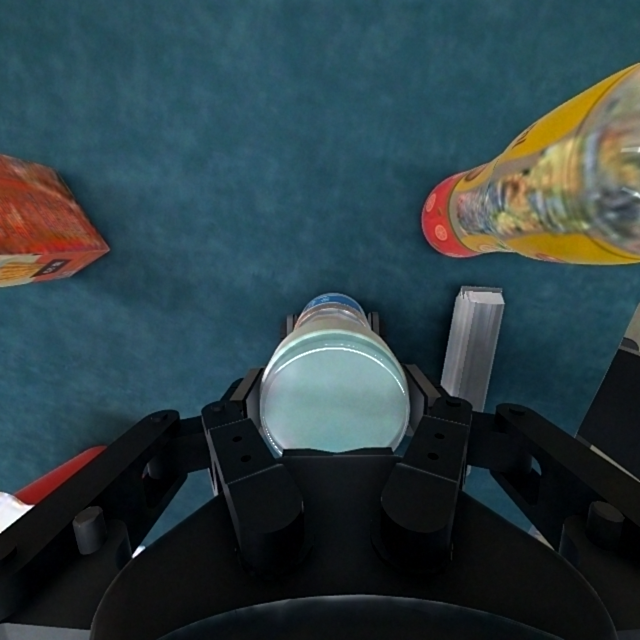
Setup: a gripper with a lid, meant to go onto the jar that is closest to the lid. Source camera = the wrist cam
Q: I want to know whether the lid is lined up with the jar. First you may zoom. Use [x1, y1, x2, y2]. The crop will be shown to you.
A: [220, 240, 450, 470]
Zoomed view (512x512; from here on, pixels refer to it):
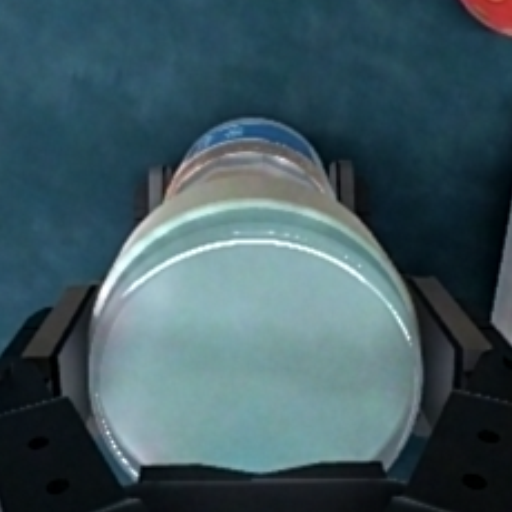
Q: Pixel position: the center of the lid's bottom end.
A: (250, 316)
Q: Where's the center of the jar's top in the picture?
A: (249, 253)
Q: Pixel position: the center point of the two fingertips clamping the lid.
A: (251, 321)
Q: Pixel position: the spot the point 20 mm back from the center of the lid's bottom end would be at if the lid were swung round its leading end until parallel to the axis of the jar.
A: (250, 359)
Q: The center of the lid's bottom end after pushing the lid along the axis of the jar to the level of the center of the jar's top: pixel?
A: (251, 235)
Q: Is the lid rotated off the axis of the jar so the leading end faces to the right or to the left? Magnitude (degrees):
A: 1° left
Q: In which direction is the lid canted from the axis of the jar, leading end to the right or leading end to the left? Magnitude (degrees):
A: 1° left
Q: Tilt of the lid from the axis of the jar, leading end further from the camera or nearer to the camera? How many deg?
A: 1° further
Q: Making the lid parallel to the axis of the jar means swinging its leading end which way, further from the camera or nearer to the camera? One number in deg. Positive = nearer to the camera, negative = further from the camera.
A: 1
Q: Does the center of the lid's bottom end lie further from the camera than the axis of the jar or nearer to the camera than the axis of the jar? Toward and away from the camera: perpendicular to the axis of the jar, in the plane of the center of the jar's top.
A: Nearer
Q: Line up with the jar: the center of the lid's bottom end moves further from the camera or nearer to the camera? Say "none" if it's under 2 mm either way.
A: Further
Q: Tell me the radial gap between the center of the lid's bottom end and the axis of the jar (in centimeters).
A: 0.6
